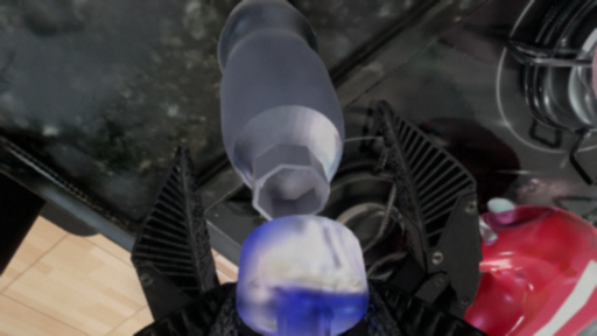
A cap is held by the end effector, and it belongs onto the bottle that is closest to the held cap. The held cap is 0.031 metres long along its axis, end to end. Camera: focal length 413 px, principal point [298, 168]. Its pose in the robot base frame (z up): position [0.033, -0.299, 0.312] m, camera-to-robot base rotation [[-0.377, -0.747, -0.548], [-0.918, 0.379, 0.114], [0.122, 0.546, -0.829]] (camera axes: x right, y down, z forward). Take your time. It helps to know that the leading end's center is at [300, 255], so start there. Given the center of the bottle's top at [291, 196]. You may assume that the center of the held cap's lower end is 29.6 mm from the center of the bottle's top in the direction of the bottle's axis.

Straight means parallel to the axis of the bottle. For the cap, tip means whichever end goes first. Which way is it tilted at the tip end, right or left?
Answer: right
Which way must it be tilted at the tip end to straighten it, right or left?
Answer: left
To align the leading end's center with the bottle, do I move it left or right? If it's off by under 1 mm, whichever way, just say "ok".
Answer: ok
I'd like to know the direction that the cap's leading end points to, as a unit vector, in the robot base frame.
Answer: [0.06, -0.13, -0.99]
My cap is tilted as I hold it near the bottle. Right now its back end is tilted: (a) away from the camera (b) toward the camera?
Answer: a
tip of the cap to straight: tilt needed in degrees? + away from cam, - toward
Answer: +5°
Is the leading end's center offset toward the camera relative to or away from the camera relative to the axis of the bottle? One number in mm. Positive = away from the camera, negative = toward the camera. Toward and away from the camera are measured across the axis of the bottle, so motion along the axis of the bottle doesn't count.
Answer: -4.0
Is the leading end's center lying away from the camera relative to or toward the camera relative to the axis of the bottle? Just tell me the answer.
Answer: toward
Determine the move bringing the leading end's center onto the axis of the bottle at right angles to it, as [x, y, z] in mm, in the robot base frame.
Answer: [-3.9, 0.8, 0.0]
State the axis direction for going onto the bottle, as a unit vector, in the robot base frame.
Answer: [0.00, 0.00, -1.00]
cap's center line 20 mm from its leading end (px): [303, 330]
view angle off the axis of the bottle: 38°
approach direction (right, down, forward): [-0.12, -0.55, 0.83]
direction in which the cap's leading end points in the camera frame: [-0.02, -0.63, 0.77]
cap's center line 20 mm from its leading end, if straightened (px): [313, 324]
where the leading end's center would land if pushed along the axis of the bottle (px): [288, 186]
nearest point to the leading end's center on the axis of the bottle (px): [303, 266]
